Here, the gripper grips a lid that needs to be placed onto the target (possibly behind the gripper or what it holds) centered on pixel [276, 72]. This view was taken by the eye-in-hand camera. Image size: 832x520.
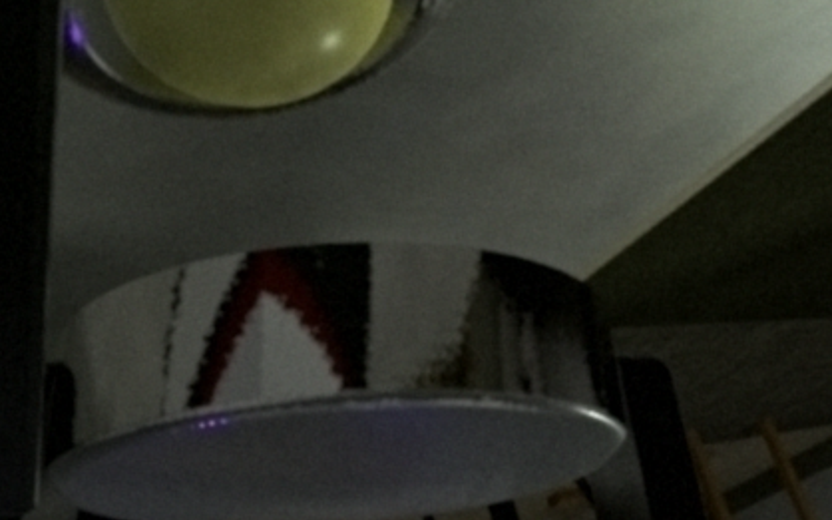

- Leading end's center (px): x=346, y=350
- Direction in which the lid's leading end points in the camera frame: [-0.10, -0.87, 0.47]
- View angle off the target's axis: 53°
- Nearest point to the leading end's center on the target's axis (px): x=343, y=352
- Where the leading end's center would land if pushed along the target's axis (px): x=278, y=70
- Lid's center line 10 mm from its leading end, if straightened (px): x=365, y=430
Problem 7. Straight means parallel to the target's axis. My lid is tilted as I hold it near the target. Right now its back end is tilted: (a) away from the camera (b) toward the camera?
a
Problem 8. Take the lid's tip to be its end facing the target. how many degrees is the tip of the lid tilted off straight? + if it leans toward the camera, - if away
+2°
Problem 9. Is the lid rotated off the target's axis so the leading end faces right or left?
Right
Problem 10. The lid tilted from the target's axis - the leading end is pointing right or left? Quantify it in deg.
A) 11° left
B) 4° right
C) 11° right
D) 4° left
C
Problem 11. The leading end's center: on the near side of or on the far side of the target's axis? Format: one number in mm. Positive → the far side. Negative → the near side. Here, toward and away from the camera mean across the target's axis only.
0
